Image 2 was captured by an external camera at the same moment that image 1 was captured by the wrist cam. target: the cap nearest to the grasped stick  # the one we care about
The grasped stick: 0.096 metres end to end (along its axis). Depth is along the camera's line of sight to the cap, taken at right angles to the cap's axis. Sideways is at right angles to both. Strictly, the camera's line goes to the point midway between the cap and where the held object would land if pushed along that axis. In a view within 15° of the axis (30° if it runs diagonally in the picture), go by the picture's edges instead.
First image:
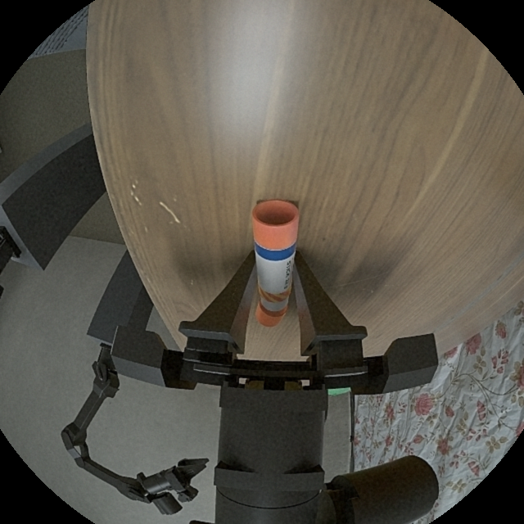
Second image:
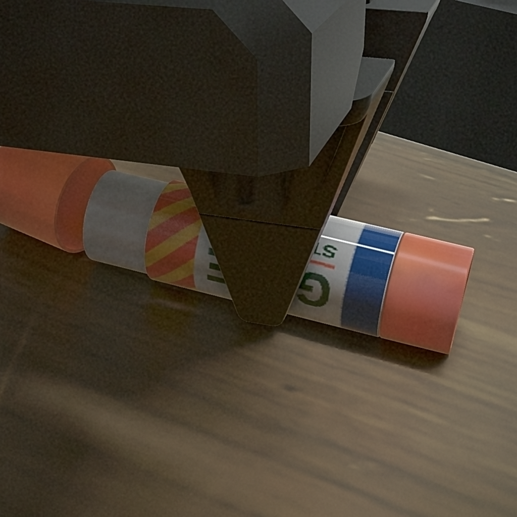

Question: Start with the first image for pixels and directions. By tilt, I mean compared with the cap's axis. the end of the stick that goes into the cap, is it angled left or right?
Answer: right

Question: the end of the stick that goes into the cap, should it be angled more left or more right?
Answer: left

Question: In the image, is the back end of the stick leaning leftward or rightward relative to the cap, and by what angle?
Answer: Leftward, 11°

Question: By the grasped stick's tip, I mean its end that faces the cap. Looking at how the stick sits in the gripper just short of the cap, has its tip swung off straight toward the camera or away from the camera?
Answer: Its tip has swung 5° away from the camera.

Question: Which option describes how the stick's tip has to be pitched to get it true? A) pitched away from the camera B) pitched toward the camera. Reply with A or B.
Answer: B

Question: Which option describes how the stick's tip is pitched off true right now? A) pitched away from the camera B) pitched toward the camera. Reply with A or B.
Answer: A

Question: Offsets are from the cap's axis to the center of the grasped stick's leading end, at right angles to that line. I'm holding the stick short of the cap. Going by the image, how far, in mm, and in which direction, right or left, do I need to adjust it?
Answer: 0.9 mm, right

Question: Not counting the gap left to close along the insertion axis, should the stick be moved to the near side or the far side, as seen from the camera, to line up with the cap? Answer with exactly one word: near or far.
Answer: near

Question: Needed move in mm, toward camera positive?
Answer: 1.4 mm
